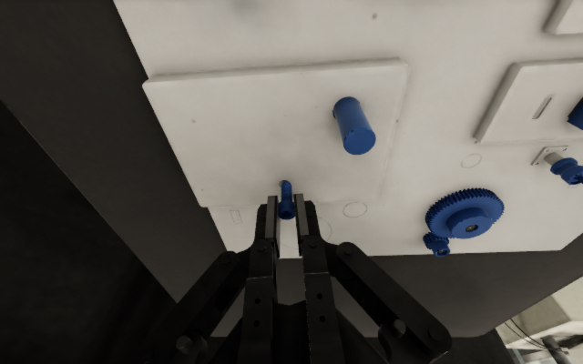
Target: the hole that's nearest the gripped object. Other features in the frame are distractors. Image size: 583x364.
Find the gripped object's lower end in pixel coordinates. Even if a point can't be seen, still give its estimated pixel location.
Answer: (286, 185)
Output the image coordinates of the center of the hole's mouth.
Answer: (284, 184)
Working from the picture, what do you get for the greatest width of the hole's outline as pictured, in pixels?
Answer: 11 px
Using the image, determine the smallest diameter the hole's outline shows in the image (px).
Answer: 8 px
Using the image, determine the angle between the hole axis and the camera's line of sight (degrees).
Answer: 43 deg
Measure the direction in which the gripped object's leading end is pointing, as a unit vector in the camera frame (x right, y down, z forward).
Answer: [-0.02, -0.70, 0.72]
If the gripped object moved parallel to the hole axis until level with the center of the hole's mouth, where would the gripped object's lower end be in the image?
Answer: (286, 182)
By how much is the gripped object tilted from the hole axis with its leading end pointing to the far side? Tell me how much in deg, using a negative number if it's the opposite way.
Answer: -2
